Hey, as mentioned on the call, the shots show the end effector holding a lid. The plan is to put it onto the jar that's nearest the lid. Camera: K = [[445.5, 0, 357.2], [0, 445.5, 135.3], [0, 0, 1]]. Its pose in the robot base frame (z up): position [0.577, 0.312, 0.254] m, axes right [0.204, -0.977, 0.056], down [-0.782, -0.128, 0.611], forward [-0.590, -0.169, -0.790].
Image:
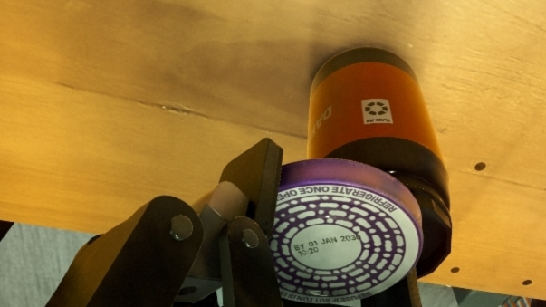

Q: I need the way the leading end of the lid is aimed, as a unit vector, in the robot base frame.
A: [0.02, -0.01, -1.00]
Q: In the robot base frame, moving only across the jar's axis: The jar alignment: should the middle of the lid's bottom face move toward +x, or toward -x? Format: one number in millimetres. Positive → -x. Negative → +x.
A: 30.8
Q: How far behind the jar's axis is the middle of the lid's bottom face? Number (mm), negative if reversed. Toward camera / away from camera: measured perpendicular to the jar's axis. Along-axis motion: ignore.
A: -37.6
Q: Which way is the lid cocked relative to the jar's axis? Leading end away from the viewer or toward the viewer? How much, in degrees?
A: Toward, 1°
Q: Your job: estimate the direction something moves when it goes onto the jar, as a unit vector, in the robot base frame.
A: [0.00, 0.00, -1.00]
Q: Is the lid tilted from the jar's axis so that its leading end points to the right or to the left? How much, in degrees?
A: Right, 1°
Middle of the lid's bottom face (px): [326, 228]
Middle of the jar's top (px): [385, 248]
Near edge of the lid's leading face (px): [316, 157]
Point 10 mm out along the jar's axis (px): [387, 268]
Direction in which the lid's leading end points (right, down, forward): [-0.04, -0.62, 0.78]
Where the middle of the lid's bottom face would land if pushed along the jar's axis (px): [326, 191]
